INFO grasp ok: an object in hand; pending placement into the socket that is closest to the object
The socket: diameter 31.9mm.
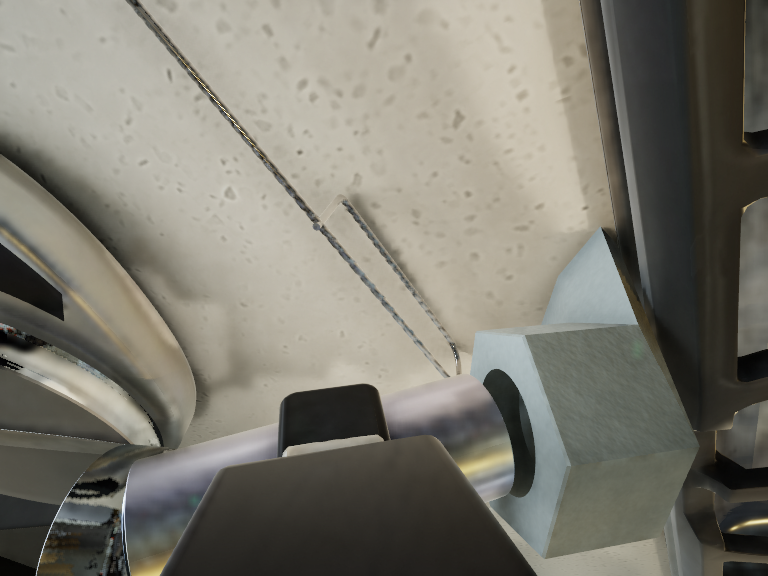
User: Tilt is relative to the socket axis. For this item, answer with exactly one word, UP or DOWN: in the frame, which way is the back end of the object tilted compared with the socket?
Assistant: DOWN

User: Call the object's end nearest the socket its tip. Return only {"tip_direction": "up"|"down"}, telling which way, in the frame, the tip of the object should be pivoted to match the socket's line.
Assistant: {"tip_direction": "down"}

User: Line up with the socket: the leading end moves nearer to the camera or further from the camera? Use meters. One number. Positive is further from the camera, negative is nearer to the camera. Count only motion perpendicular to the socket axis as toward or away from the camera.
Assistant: +0.0002

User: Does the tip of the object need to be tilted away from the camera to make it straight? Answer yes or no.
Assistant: no
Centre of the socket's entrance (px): (504, 430)
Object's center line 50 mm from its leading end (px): (284, 493)
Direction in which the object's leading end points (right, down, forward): [0.94, -0.18, 0.29]
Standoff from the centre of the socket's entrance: 0.0067 m
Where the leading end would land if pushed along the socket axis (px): (504, 429)
